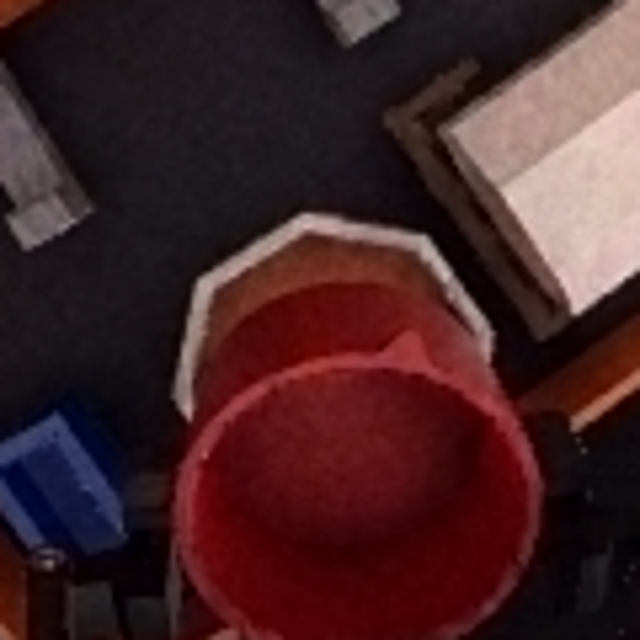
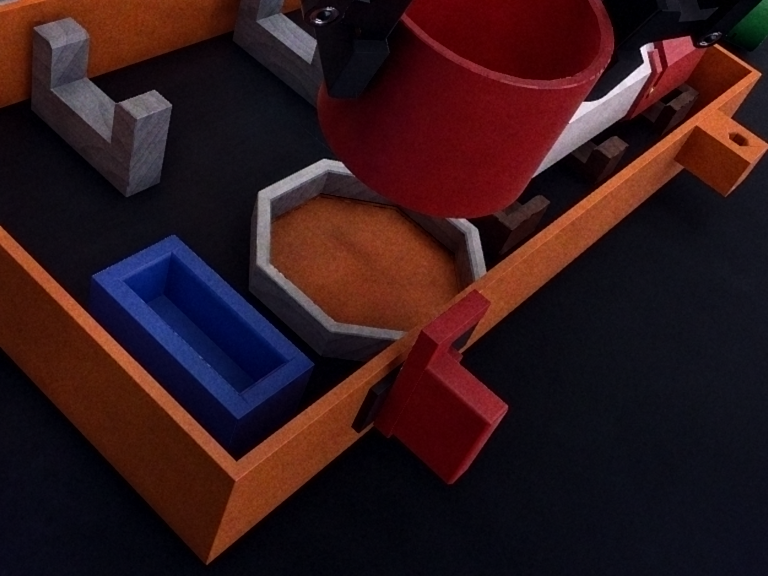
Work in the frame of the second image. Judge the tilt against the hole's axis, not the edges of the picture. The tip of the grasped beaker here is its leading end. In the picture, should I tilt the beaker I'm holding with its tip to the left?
No
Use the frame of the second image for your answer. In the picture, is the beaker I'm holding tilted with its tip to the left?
Yes
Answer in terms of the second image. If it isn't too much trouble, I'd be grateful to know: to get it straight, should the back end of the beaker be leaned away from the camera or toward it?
Away
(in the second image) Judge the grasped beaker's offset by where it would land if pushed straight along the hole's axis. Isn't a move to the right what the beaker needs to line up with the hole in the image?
No
